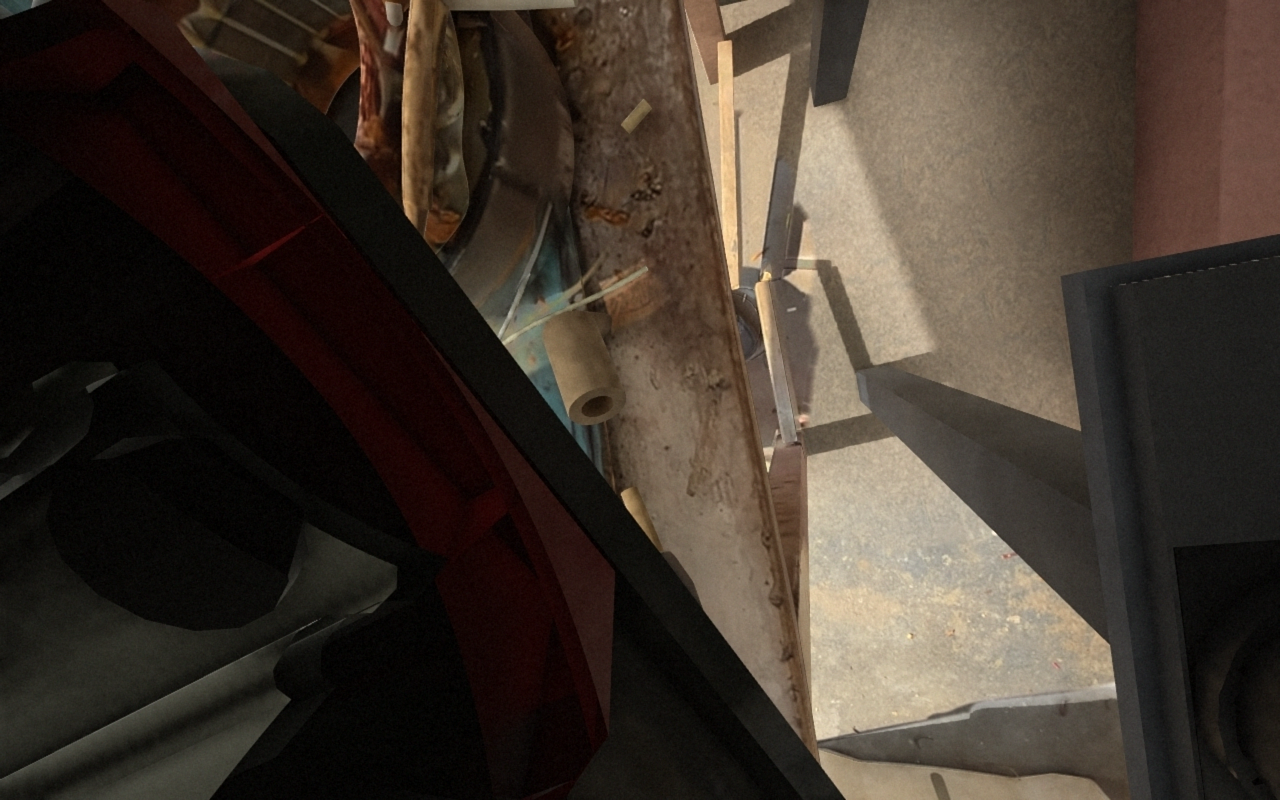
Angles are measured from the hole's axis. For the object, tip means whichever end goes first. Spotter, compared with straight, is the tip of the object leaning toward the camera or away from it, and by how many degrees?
Toward the camera, 7°
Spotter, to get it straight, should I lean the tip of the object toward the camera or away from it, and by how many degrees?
Away from the camera, 7°
